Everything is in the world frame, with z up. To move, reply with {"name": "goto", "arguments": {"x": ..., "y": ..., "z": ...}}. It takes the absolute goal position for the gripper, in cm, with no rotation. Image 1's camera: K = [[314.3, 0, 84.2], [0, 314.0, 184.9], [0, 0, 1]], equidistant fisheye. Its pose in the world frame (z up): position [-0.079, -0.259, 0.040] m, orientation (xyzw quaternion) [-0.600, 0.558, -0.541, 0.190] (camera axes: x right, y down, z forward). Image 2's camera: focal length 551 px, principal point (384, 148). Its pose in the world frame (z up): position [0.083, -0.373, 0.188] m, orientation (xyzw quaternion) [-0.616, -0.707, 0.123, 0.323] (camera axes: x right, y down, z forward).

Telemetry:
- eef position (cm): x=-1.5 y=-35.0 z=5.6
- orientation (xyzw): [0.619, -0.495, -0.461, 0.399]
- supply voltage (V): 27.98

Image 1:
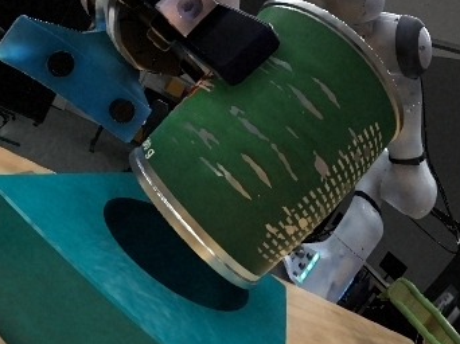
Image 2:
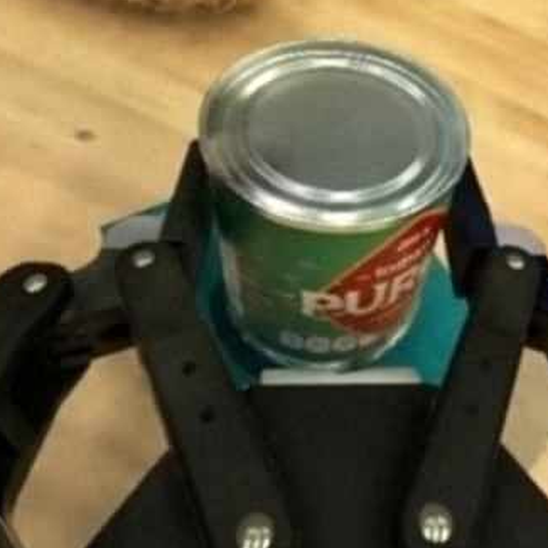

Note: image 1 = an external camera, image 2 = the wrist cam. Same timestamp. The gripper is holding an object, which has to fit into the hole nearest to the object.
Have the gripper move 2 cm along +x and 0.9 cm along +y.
{"name": "goto", "arguments": {"x": 0.5, "y": -34.1, "z": 5.6}}
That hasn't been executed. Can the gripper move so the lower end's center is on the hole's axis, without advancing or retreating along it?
{"name": "goto", "arguments": {"x": -1.4, "y": -35.4, "z": 5.6}}
